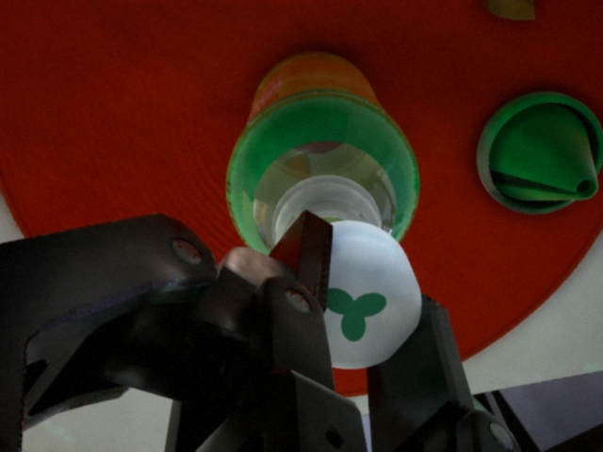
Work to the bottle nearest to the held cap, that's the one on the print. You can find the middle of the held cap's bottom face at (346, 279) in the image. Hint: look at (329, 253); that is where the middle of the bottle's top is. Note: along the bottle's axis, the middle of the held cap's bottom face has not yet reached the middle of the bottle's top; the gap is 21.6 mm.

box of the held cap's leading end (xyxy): [282, 219, 410, 336]
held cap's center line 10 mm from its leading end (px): (350, 297)
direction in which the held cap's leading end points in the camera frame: [-0.01, -0.33, 0.95]
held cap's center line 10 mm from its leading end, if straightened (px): (349, 299)
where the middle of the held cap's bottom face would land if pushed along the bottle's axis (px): (341, 244)
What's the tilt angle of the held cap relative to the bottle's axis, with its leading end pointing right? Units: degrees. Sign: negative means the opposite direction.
-1
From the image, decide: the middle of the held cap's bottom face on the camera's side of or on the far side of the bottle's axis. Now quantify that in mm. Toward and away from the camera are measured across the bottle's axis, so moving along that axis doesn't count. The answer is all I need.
2.1 mm to the camera's side
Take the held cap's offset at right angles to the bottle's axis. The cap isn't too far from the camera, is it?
No, it isn't.
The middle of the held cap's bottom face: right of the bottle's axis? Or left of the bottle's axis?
right
